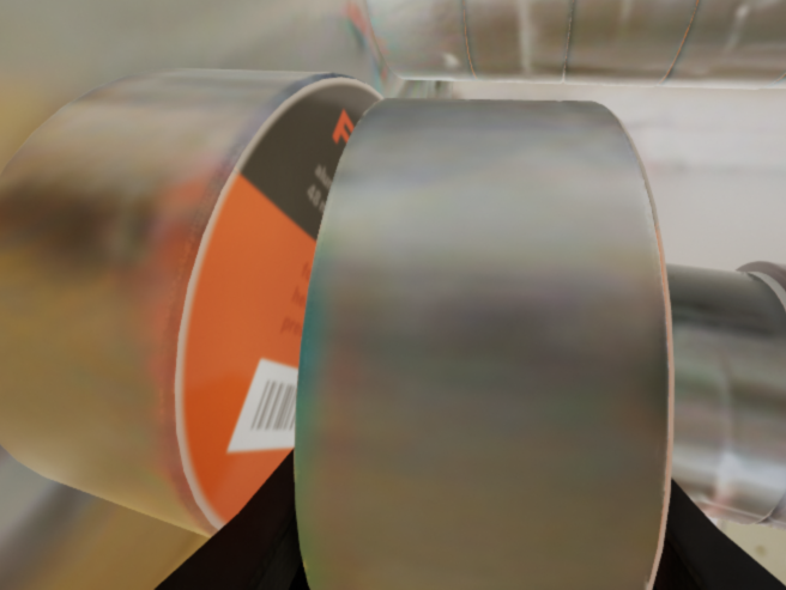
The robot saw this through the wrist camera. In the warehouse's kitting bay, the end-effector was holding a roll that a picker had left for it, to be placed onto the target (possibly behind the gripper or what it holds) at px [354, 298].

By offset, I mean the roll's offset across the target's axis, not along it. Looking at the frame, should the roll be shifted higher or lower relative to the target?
Higher

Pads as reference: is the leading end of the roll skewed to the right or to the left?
left

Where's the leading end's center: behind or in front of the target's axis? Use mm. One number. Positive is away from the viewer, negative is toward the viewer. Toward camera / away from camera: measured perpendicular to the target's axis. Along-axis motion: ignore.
-0.4

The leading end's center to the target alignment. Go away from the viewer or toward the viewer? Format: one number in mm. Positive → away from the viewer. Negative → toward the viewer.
0.4

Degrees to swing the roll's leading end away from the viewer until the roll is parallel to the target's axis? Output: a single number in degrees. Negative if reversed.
8

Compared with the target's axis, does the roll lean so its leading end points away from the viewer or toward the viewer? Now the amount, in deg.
toward, 8°

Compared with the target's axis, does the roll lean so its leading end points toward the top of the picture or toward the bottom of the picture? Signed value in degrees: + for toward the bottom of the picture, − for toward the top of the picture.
7

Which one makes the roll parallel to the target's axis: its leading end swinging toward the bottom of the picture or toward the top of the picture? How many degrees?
up, 7°
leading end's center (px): (387, 327)
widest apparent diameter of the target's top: 478 px
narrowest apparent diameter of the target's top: 223 px
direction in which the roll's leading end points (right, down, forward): [-0.99, -0.05, 0.09]
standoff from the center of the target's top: 12.6 mm
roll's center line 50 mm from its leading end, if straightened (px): (562, 361)
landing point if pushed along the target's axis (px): (348, 320)
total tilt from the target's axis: 10°
